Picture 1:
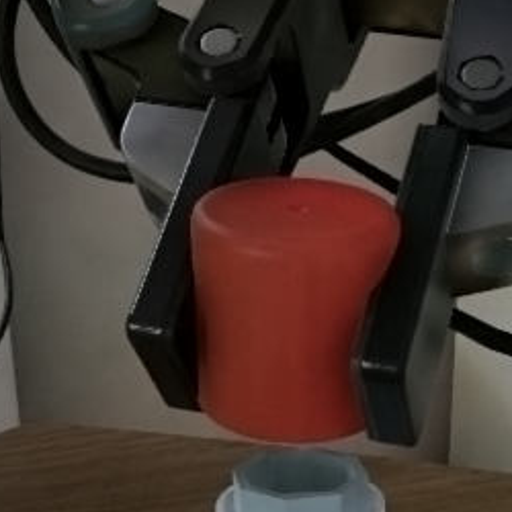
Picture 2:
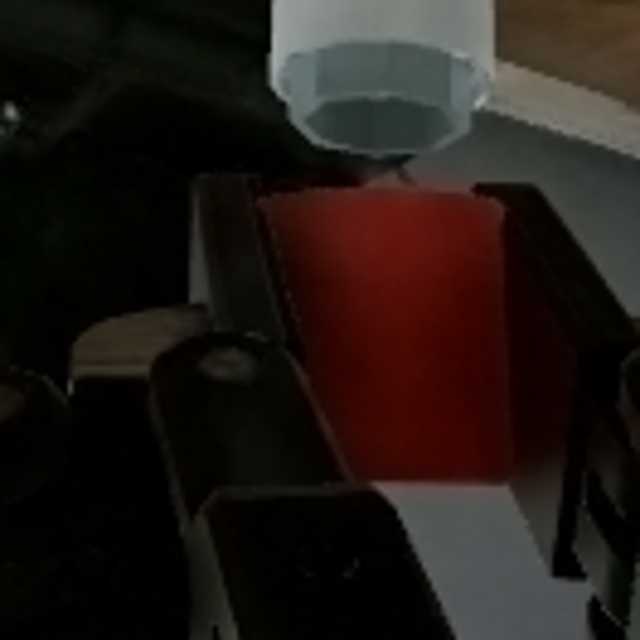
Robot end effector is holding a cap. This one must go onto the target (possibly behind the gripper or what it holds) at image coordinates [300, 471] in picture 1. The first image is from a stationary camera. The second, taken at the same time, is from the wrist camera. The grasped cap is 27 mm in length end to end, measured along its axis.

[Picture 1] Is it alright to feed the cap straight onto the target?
No. Tilt the cap's rear end 10.0° away from the viewer, pivoting on its leading end. Shift the cap 2.4 mm toward the viewer. Then push it straight on.
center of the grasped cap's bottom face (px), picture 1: (296, 394)
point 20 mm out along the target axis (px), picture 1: (295, 331)
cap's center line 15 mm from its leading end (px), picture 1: (296, 292)
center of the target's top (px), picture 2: (378, 124)
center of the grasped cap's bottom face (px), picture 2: (370, 210)
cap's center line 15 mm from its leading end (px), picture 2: (376, 361)
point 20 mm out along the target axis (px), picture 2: (374, 309)
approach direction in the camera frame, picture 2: [0.11, -0.89, 0.45]
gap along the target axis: 10.4 mm
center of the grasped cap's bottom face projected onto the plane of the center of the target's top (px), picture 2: (373, 115)
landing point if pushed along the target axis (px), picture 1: (298, 464)
